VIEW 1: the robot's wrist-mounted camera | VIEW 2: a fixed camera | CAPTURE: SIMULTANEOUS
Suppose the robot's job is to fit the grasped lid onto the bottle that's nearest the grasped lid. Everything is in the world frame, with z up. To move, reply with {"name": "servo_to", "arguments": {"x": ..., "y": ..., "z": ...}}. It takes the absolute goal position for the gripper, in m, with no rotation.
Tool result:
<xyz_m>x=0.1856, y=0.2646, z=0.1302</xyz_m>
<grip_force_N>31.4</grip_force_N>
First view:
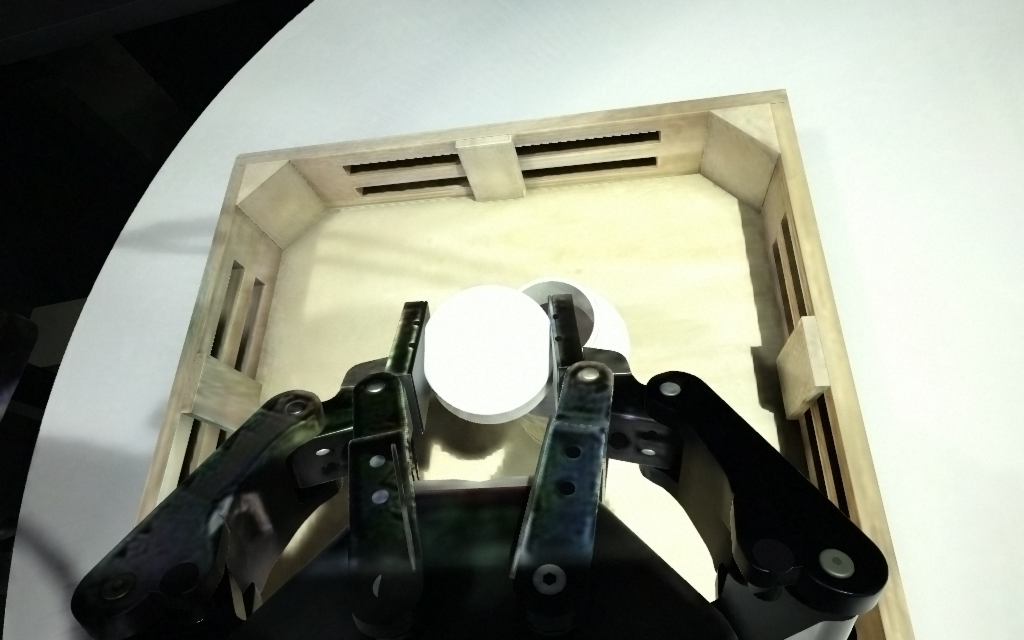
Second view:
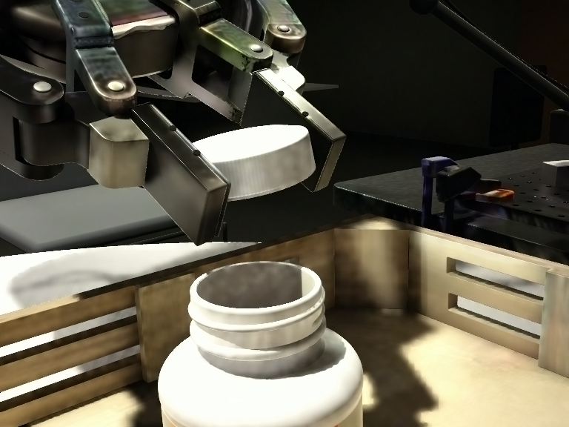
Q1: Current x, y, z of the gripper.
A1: x=0.1856, y=0.2646, z=0.1302
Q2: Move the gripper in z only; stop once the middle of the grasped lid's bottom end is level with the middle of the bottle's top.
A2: {"name": "servo_to", "arguments": {"x": 0.1856, "y": 0.2646, "z": 0.1080}}
